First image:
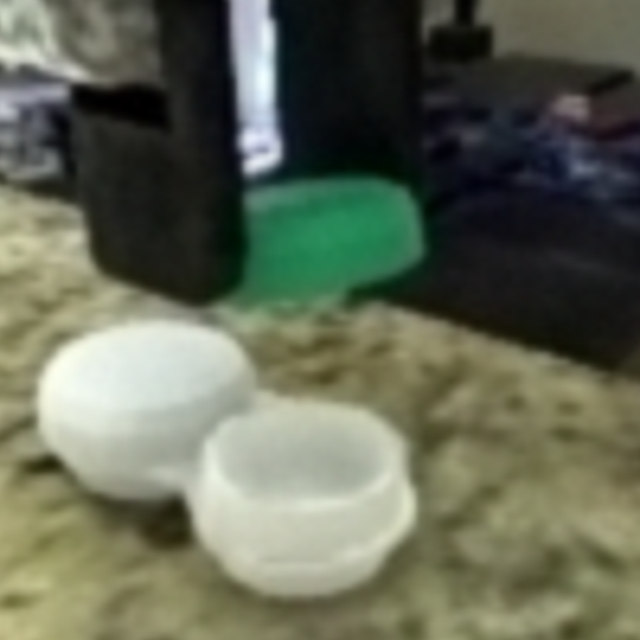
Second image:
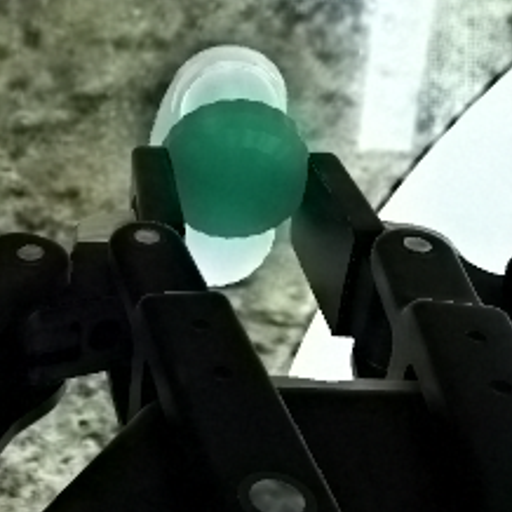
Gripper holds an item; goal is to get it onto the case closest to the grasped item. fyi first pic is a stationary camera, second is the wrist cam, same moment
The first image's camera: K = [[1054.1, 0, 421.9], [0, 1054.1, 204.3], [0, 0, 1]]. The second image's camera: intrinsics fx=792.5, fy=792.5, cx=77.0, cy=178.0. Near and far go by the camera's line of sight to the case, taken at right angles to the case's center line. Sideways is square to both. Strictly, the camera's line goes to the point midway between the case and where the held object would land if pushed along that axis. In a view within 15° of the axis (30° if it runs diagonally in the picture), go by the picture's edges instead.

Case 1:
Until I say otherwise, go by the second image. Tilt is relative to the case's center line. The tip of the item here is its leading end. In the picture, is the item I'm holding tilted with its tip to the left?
No
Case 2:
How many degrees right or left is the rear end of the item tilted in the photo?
6° left.
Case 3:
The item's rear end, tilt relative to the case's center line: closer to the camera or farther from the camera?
Farther
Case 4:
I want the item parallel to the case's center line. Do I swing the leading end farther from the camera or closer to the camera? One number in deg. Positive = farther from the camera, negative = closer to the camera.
12
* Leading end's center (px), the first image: (302, 271)
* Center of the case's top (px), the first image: (304, 448)
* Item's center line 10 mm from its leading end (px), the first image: (289, 195)
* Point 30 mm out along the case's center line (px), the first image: (306, 235)
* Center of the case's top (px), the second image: (229, 114)
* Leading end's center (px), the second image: (232, 161)
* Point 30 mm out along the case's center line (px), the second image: (245, 161)
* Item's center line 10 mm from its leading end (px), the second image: (235, 189)
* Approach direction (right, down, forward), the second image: [0.07, -0.40, 0.92]
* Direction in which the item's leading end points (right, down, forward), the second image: [0.08, -0.60, 0.79]
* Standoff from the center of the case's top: 24.0 mm
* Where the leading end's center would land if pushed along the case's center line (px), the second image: (221, 123)
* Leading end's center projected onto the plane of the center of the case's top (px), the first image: (301, 437)
